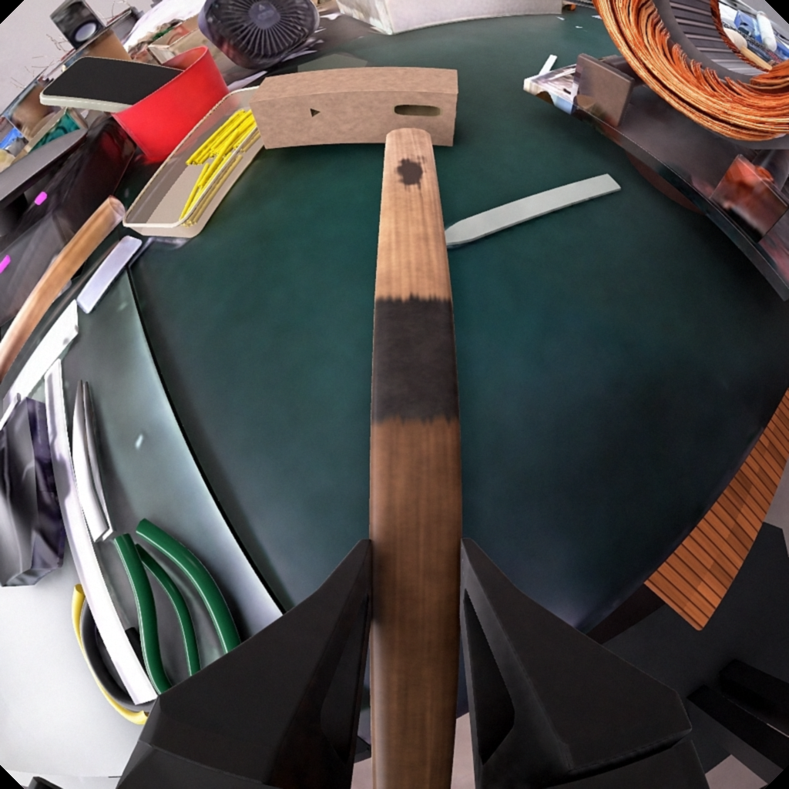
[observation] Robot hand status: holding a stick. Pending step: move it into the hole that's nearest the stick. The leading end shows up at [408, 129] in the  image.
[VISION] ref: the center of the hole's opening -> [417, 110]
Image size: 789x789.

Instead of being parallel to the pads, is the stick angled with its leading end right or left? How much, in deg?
0 degrees
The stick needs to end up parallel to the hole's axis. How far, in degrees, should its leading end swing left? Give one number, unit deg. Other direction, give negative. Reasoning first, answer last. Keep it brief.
Leading end at [408, 129]
50 mm back along its center line: [410, 190]
If it were straight, that would be at [399, 191]
The difference has a component of 10.6 px right
At about 2.35 px/mm, that's 10.6 / 2.35 = 4.5 mm
Its tail end leans asin(4.5 / 50) = 5° that way, so its leading end points left
=> -5
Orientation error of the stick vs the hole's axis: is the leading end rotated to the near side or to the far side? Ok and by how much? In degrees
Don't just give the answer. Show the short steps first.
Leading end at [408, 129]
50 mm back along its center line: [410, 190]
If it were straight, that would be at [399, 191]
The difference has a component of 2.6 px to the near side
At about 1.61 px/mm, that's 2.6 / 1.61 = 1.6 mm
Its tail end leans asin(1.6 / 50) = 2° that way, so its leading end points to the far side
=> Far side, 2 degrees
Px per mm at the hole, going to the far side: 1.4
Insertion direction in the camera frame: [0.10, -0.96, 0.26]
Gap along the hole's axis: 20.8 mm
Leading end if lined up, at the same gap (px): [414, 129]
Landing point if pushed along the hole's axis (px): [411, 110]
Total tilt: 5 degrees
